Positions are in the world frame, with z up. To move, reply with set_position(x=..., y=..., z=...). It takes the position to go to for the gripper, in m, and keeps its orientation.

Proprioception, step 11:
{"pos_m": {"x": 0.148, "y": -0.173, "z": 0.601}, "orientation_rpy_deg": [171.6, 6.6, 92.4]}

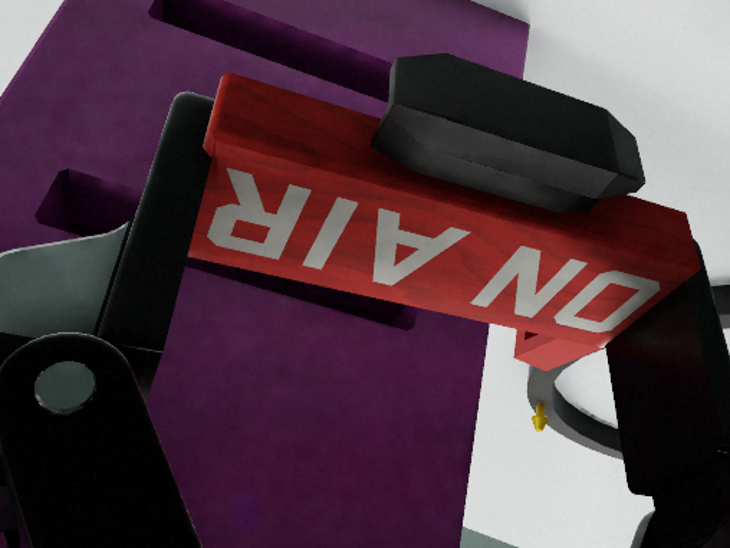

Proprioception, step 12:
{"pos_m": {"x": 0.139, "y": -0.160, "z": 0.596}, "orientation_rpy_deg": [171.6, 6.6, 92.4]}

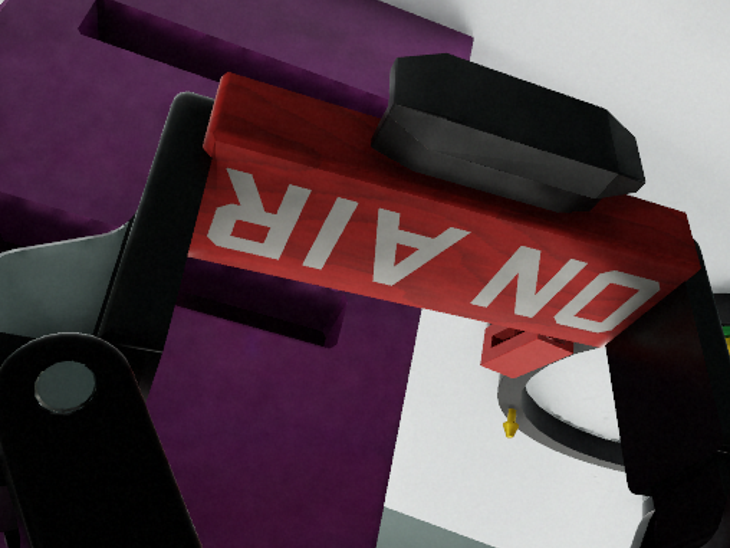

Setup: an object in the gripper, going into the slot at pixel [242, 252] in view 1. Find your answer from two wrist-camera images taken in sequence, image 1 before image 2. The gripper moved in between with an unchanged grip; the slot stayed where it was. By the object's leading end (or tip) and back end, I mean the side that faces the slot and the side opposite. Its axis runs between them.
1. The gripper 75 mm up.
set_position(x=0.139, y=-0.160, z=0.671)
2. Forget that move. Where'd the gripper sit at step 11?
{"x": 0.148, "y": -0.173, "z": 0.601}
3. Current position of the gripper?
{"x": 0.139, "y": -0.160, "z": 0.596}
